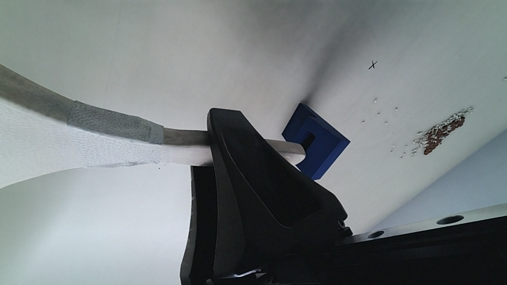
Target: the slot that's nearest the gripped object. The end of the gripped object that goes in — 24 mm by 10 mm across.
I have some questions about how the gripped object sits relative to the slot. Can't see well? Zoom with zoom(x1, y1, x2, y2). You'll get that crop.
zoom(260, 110, 360, 210)
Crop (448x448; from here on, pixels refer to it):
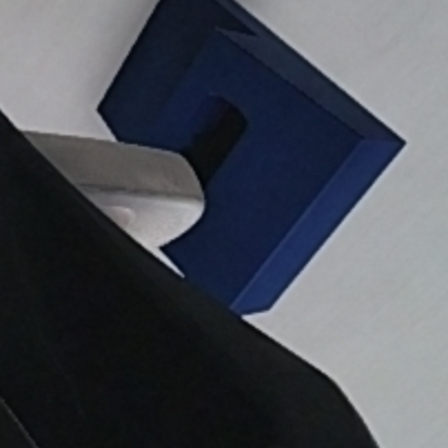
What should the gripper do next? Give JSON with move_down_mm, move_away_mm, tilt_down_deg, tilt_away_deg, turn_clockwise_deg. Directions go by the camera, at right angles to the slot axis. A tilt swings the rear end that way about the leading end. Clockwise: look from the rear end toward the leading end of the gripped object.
{"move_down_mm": -10.6, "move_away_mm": 4.0, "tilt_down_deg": 5, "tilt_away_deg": -3, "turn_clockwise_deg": -20}
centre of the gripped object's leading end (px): (173, 211)
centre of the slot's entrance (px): (195, 155)
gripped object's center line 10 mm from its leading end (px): (136, 208)
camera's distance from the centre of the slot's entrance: 15.8 cm
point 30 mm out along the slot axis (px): (92, 151)
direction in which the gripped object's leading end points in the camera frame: [0.81, 0.11, 0.58]
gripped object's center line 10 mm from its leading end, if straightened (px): (138, 213)
